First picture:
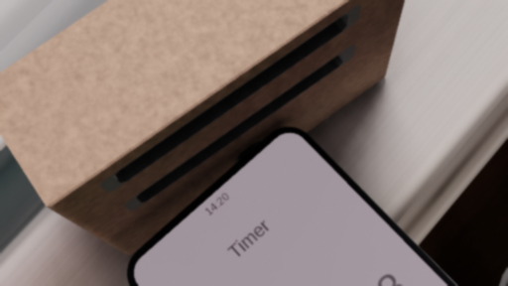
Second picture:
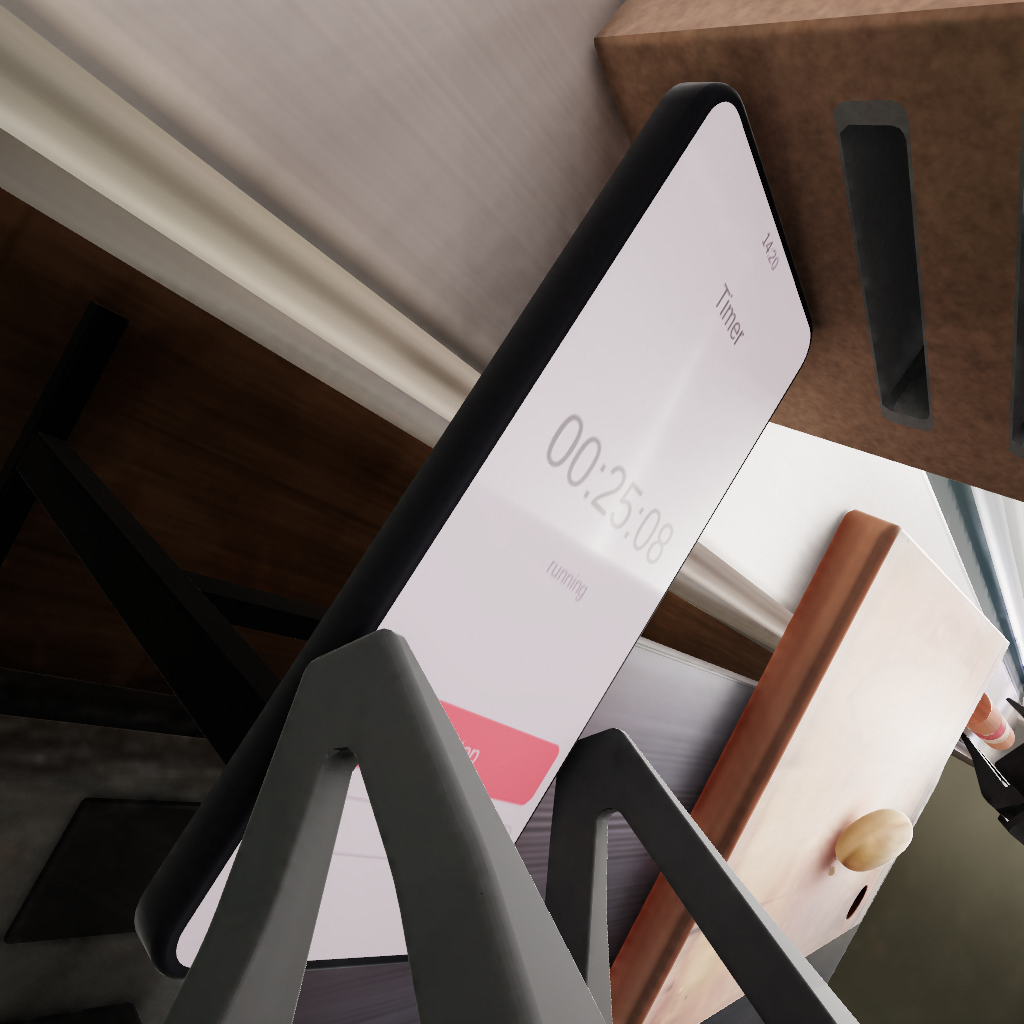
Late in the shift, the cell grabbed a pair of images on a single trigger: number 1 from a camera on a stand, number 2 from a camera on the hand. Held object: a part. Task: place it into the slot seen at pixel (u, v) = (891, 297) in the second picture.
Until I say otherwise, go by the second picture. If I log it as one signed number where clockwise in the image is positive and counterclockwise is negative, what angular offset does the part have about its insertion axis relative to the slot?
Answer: 2°
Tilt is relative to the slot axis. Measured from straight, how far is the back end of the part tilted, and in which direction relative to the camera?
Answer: 5°, away from the camera
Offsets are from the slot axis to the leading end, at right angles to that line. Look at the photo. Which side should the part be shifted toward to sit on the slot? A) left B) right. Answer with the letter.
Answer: B
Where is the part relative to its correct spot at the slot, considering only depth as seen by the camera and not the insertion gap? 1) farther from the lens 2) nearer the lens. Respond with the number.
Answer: 2
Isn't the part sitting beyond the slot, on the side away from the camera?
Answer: No
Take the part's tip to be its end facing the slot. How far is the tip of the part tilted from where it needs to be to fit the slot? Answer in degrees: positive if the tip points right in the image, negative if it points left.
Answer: -5°
